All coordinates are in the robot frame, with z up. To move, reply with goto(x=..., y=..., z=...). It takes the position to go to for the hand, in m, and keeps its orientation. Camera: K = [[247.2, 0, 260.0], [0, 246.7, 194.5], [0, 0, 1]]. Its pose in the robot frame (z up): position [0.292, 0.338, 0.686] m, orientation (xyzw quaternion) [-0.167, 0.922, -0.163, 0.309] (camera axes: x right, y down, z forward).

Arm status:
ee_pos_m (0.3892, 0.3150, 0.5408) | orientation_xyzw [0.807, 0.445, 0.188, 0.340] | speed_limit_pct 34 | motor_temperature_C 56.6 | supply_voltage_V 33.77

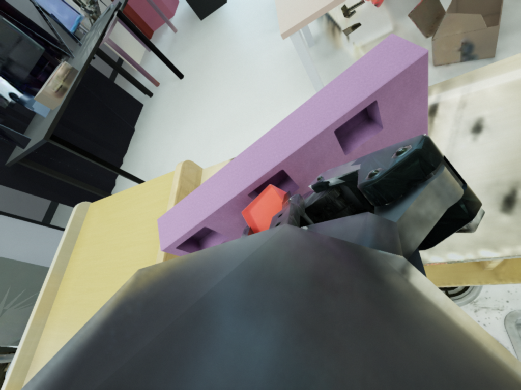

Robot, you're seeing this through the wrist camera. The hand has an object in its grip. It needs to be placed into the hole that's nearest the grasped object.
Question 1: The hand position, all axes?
(0.3892, 0.3150, 0.5408)

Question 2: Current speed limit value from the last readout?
34%
